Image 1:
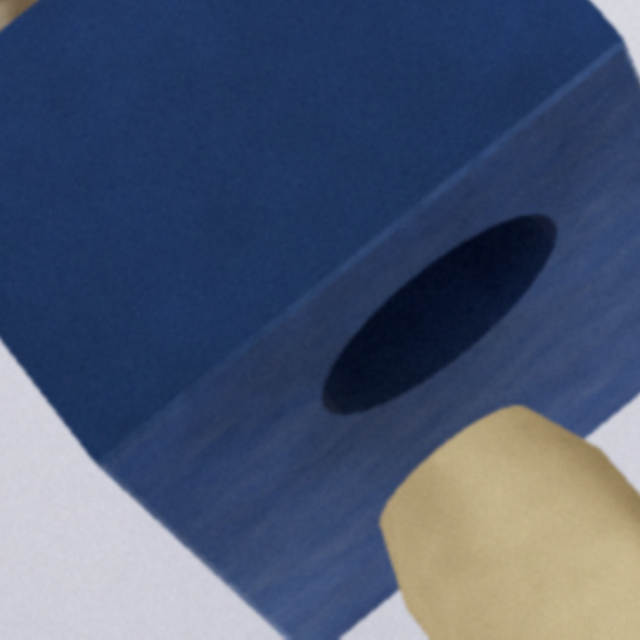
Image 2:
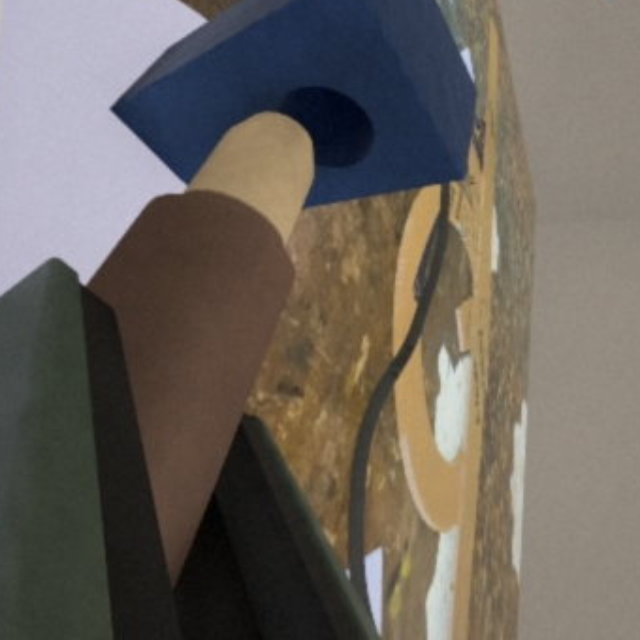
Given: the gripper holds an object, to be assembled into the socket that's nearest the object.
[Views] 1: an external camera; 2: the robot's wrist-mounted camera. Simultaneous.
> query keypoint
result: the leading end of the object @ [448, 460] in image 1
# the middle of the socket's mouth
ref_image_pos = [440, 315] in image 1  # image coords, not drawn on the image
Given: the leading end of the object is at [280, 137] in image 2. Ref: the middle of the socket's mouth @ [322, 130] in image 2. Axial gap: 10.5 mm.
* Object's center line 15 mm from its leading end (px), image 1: [544, 579]
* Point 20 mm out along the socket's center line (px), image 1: [568, 472]
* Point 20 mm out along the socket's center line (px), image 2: [298, 183]
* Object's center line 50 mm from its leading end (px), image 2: [182, 314]
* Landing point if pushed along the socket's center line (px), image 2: [294, 112]
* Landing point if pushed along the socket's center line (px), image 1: [382, 379]
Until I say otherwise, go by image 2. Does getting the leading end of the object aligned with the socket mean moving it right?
Yes
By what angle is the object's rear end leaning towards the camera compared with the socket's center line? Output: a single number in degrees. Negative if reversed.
-1
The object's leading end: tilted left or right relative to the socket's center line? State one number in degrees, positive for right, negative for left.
0
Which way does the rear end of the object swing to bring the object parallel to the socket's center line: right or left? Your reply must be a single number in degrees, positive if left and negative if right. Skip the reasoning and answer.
0
